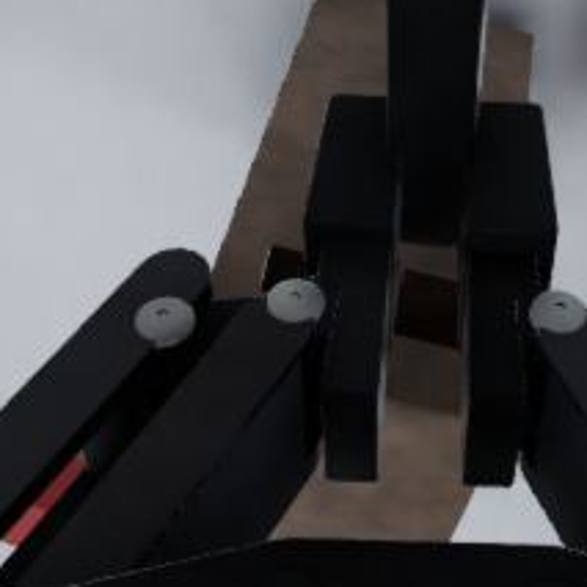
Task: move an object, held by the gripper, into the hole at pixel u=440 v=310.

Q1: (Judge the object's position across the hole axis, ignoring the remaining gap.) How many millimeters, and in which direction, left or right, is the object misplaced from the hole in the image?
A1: 4.3 mm, left
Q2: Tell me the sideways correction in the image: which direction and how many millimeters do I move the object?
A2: Right, 4.3 mm
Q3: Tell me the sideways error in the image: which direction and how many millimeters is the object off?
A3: Left, 4.3 mm
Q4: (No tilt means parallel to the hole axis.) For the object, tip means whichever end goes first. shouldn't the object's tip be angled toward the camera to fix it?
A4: yes
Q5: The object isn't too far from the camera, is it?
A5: No, it isn't.
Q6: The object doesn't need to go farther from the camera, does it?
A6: Yes, it does.
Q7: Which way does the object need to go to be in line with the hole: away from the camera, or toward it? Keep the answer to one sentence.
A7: It needs to go away from the camera.
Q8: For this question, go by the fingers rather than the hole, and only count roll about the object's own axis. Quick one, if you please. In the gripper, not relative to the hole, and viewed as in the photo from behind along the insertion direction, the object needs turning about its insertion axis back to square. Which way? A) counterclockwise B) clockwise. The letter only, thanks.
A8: A
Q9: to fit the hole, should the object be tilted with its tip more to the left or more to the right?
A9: left
